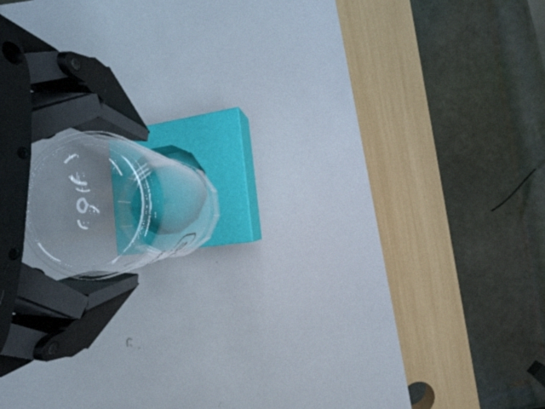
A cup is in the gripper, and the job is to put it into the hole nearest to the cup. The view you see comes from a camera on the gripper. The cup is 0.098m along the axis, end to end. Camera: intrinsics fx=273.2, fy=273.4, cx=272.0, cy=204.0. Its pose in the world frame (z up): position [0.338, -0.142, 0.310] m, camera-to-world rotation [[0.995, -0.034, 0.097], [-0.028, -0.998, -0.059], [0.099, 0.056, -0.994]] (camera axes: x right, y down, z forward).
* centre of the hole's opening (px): (165, 189)
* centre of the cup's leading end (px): (174, 208)
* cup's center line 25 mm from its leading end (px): (159, 208)
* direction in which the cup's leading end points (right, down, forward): [0.07, 0.04, 1.00]
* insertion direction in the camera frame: [0.20, 0.04, 0.98]
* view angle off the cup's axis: 23.7°
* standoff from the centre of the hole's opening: 0.0059 m
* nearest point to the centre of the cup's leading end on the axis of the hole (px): (161, 189)
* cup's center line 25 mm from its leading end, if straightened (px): (155, 207)
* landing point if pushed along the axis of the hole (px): (178, 209)
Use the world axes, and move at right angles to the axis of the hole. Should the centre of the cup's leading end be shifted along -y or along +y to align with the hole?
+y
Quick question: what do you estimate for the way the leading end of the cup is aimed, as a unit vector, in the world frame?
[0.16, -0.10, -0.98]
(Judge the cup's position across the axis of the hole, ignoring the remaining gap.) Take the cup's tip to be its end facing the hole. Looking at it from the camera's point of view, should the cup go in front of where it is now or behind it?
behind
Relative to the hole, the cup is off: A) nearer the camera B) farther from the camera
A
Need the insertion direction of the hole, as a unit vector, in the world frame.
[0.29, -0.11, -0.95]
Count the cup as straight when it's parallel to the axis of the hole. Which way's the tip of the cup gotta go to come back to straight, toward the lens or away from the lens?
Toward
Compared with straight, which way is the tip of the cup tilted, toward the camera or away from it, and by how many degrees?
Away from the camera, 7.7°
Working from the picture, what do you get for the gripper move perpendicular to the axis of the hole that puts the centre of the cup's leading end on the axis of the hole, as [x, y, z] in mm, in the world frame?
[-11.2, 16.2, -5.3]
